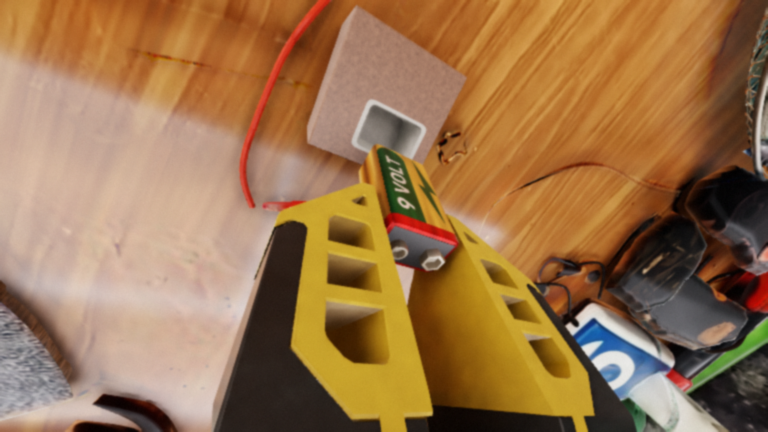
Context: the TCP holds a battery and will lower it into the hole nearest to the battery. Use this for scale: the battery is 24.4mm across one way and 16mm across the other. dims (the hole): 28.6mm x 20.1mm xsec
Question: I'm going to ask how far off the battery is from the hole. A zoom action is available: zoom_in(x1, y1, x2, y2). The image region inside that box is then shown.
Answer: zoom_in(260, 40, 520, 300)
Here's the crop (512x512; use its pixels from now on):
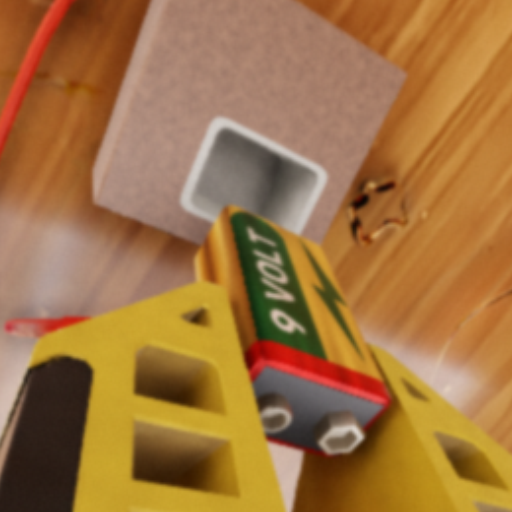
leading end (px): [258, 254]
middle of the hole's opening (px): [255, 189]
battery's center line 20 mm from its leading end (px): [274, 311]
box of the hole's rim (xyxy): [187, 122, 321, 246]
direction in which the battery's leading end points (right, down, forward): [-0.13, -0.65, 0.75]
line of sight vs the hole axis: 19°
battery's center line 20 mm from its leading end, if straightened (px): [289, 288]
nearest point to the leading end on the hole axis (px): [287, 211]
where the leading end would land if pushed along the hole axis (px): [231, 225]

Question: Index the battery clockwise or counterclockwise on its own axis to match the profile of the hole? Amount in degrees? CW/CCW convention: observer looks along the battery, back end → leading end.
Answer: counterclockwise, 1°

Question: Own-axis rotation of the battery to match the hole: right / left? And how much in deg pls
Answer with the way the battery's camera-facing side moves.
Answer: left, 1°

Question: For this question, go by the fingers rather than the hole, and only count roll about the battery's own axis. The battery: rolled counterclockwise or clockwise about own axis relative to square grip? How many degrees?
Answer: clockwise, 2°

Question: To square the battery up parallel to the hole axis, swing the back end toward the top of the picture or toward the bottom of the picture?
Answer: up

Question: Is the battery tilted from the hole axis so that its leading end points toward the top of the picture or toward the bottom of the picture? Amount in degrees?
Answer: up, 13°

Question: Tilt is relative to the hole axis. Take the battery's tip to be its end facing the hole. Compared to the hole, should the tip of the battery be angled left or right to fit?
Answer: Left.

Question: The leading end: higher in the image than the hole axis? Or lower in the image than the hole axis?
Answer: lower
